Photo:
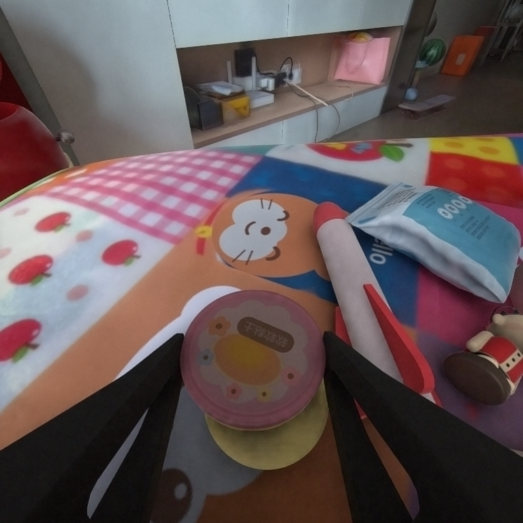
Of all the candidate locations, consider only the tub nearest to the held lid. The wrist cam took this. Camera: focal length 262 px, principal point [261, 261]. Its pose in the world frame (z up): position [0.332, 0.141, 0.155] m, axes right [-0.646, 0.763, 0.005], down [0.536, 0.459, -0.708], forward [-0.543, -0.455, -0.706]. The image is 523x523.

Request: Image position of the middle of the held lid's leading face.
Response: [253, 353]
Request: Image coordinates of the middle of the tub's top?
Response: [266, 391]
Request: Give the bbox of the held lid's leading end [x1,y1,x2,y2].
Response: [185, 300, 321, 431]
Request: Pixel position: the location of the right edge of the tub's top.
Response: [328, 391]
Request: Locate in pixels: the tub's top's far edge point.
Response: [265, 334]
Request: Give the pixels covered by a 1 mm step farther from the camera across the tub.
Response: 2.5
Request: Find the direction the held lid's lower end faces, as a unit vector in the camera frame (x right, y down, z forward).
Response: [-0.01, 0.72, 0.69]
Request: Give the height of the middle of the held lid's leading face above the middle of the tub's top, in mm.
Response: 10
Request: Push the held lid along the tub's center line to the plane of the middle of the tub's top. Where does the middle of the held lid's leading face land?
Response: [253, 363]
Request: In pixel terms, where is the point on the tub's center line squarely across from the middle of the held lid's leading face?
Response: [266, 382]
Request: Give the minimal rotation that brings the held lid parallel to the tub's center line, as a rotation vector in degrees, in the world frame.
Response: [0, 1, 0]
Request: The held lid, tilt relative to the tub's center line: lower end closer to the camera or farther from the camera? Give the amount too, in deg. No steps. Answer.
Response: 1 deg closer
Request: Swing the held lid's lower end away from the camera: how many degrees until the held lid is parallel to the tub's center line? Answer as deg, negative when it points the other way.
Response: +1
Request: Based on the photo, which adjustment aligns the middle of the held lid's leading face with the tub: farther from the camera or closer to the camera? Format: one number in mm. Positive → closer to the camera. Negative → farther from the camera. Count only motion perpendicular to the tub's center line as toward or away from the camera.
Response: +12
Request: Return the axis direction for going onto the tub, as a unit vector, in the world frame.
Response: [0.00, 0.00, -1.00]
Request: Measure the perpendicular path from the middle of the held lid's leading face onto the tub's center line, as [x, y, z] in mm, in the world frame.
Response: [5.5, 11.6, 0.0]
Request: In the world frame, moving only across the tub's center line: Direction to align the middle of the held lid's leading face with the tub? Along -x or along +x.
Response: +x
